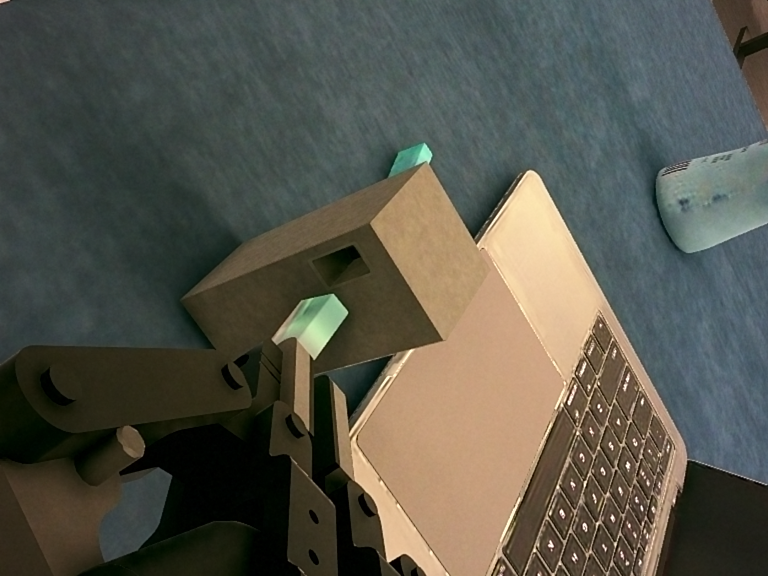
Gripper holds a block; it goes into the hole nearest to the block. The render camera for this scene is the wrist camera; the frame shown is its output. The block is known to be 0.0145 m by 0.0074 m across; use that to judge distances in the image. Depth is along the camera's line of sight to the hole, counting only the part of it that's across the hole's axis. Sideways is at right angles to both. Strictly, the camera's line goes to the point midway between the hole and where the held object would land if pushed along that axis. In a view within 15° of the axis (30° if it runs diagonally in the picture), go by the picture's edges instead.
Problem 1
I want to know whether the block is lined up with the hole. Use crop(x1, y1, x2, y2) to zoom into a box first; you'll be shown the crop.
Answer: crop(280, 210, 430, 360)
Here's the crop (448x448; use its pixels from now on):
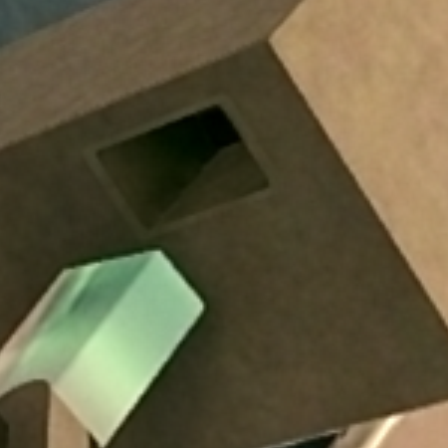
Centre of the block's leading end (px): (134, 286)
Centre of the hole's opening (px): (181, 169)
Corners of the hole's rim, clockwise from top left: (93, 152), (219, 102), (272, 186), (145, 231)
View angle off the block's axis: 59°
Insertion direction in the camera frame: [0.42, -0.54, 0.73]
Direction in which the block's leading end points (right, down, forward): [0.48, -0.67, 0.56]
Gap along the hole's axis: 5.6 mm
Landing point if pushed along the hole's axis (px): (163, 253)
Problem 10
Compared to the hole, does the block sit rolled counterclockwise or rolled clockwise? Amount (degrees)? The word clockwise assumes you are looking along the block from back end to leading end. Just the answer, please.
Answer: 0°
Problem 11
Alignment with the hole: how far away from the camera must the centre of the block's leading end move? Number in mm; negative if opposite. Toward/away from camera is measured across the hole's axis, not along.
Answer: -9.9
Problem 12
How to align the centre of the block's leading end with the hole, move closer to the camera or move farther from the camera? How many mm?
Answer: 9.9 mm closer
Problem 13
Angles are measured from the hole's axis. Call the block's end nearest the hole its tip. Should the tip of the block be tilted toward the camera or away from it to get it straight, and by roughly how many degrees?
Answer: Away from the camera, 12°
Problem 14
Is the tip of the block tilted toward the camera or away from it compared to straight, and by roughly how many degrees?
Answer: Toward the camera, 12°
